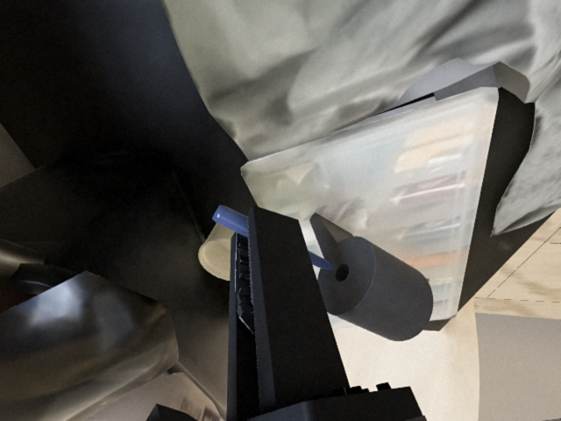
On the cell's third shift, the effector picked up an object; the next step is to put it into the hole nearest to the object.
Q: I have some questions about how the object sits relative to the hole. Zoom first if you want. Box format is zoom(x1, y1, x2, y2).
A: zoom(260, 230, 360, 330)
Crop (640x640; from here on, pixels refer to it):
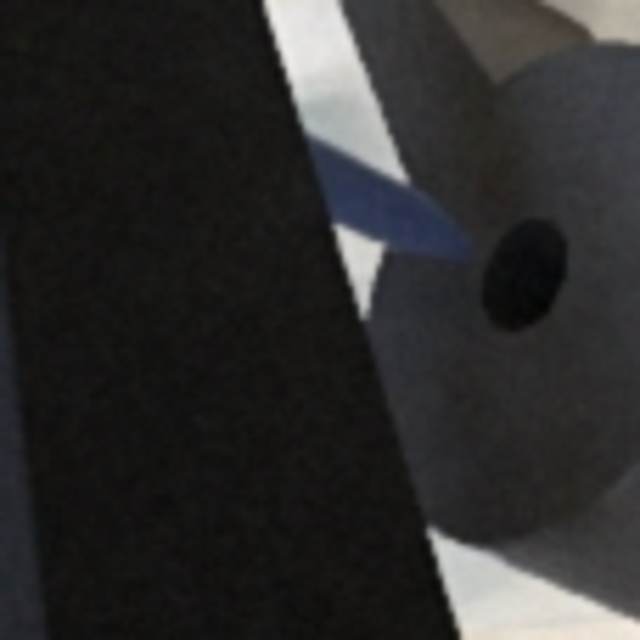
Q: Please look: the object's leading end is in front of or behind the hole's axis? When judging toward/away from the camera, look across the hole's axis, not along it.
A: behind
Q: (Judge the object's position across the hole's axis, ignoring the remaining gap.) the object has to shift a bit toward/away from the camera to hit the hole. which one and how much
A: toward, 2 mm
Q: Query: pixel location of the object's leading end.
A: (467, 250)
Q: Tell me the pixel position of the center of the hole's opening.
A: (524, 273)
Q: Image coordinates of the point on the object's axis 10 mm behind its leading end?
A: (383, 209)
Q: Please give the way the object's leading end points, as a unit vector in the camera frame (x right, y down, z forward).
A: [0.85, 0.45, 0.27]
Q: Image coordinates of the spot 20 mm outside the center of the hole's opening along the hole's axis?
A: (358, 188)
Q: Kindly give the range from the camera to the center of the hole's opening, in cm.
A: 14.6 cm
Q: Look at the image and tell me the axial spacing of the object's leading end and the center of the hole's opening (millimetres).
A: 6
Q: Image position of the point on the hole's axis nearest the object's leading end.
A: (478, 249)
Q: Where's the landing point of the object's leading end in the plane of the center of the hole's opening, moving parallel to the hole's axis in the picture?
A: (512, 273)
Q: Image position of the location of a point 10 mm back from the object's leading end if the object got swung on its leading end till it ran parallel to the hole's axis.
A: (385, 208)
